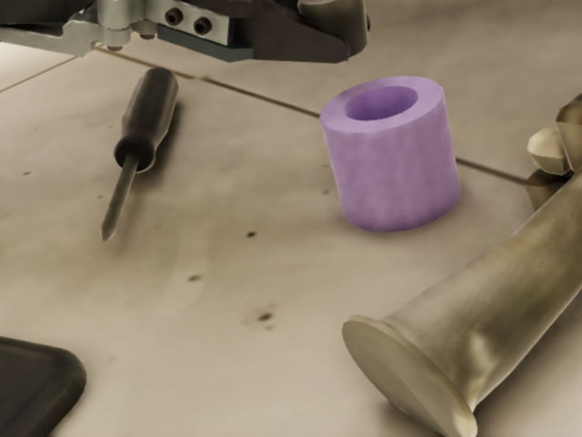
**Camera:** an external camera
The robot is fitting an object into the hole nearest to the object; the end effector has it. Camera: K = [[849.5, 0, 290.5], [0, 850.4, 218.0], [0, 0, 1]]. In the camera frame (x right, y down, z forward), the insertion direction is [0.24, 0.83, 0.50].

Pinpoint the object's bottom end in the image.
(341, 50)

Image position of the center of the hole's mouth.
(380, 102)

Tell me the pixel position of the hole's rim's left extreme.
(343, 111)

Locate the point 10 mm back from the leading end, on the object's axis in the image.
(335, 20)

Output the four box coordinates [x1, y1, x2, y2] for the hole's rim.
[343, 86, 418, 120]

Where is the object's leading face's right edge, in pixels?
(369, 43)

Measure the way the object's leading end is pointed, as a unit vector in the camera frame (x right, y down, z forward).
[0.24, 0.83, 0.50]

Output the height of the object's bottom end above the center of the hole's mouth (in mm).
13.4

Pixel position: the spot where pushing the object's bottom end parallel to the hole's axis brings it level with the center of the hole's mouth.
(350, 88)

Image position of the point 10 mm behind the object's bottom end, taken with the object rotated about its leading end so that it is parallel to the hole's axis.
(334, 20)

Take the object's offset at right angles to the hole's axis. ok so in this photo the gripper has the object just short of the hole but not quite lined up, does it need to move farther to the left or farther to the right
farther to the right

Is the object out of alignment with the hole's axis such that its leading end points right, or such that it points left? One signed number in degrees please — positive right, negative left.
0

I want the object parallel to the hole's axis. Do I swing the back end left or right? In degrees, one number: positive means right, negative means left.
0

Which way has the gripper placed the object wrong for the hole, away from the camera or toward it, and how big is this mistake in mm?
Away from the camera, 16.6 mm.

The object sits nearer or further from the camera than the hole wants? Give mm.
Further, 16.6 mm.

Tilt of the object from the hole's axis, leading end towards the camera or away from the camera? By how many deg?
0°

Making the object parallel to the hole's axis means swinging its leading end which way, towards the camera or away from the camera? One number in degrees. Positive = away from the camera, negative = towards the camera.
0

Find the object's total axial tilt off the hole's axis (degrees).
0

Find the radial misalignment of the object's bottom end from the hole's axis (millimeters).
18.5
